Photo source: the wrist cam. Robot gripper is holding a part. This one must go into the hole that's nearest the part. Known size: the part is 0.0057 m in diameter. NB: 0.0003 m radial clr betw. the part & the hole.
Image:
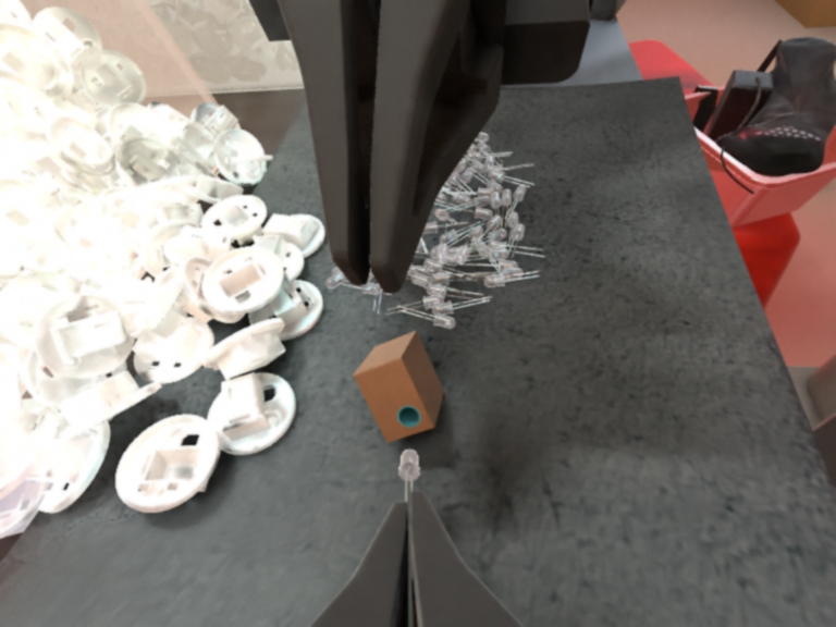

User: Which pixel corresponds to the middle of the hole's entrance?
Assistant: (408, 416)

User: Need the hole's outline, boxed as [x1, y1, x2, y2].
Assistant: [399, 407, 418, 425]

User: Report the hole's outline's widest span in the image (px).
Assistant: 20 px

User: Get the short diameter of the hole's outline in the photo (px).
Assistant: 18 px

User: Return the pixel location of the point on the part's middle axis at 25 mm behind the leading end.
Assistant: (407, 517)

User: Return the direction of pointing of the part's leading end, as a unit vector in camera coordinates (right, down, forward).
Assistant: [0.01, -0.28, 0.96]

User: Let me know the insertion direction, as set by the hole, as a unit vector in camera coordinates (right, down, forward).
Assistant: [0.17, -0.26, 0.95]

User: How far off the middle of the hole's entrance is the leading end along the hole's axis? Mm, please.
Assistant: 14.5 mm

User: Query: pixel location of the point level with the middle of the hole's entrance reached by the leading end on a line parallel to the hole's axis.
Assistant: (418, 427)

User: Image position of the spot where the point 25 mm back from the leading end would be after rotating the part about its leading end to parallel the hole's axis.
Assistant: (389, 514)

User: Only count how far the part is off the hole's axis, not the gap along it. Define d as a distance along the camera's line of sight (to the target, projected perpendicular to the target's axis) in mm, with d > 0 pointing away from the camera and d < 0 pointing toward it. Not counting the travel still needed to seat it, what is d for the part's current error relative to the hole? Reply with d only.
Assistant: 2.4
